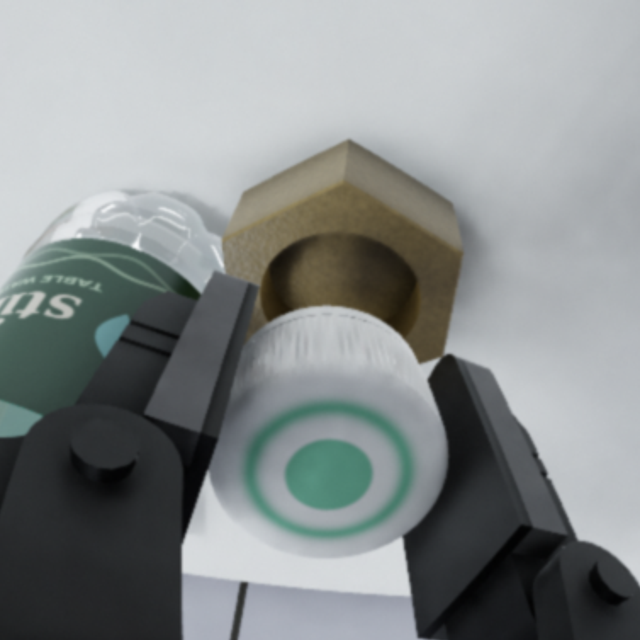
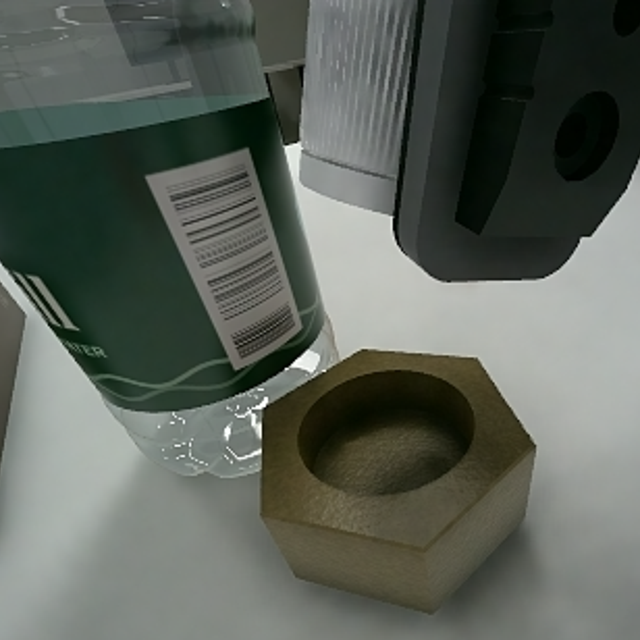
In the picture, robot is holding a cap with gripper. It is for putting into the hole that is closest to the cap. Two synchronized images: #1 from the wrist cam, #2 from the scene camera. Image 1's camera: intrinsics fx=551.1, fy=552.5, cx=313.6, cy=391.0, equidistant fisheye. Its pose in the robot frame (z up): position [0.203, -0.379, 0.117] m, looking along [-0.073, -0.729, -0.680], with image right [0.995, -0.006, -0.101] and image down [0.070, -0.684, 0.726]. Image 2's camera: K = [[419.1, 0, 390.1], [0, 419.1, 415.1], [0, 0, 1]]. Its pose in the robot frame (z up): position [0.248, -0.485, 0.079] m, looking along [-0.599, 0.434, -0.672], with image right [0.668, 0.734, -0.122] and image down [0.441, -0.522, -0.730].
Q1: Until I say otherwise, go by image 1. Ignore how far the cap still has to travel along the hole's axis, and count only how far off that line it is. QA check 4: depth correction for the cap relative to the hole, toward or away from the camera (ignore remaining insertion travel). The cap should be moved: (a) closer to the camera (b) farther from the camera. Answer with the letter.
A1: b
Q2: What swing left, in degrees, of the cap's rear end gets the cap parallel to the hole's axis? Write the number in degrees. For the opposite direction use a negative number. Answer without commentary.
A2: 5
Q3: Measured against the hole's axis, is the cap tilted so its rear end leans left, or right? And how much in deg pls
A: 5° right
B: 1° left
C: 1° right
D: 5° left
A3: A
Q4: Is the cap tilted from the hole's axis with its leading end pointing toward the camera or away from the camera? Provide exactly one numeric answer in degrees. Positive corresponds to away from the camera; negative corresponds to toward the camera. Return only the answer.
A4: 20
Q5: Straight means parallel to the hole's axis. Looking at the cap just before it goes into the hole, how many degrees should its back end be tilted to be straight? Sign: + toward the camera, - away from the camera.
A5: -20°
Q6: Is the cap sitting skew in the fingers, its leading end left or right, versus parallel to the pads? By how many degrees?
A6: Right, 1°
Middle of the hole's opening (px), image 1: (339, 302)
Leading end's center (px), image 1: (325, 399)
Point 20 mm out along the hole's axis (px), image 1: (332, 367)
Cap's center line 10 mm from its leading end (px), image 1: (327, 434)
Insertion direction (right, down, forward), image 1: [0.10, -0.73, 0.68]
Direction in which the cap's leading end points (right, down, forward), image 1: [-0.01, -0.47, 0.88]
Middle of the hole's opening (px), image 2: (384, 423)
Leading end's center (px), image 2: (403, 202)
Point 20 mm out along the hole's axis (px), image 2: (368, 335)
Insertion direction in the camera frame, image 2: [0.12, 0.73, 0.67]
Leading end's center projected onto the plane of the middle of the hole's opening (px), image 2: (421, 397)
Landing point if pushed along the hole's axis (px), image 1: (341, 262)
